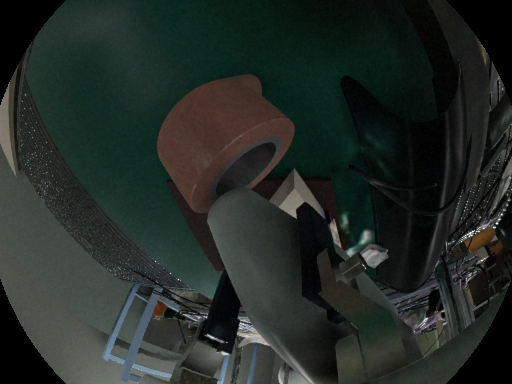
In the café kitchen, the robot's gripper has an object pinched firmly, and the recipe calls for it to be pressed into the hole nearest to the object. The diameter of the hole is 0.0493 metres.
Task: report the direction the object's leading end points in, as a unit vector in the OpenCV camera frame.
[-0.63, -0.75, 0.22]

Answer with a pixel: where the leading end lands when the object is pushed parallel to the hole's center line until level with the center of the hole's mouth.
(220, 194)

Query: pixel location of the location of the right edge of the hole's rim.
(276, 147)

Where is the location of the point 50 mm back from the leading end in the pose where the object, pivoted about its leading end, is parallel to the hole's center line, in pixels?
(273, 259)

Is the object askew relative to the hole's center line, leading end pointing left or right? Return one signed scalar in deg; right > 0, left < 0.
+1

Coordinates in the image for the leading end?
(222, 197)

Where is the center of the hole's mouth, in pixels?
(247, 171)

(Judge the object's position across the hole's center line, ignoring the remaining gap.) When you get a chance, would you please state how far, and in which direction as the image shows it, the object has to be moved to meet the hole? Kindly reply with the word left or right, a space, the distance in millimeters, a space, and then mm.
right 22.7 mm

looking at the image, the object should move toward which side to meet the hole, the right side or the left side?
the right side

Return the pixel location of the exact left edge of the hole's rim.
(217, 196)

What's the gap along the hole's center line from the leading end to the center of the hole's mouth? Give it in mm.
2.6 mm

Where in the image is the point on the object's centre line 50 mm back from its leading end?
(272, 259)

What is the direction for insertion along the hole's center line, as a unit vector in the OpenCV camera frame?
[-0.64, -0.74, 0.22]

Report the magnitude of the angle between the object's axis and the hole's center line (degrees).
1 degree
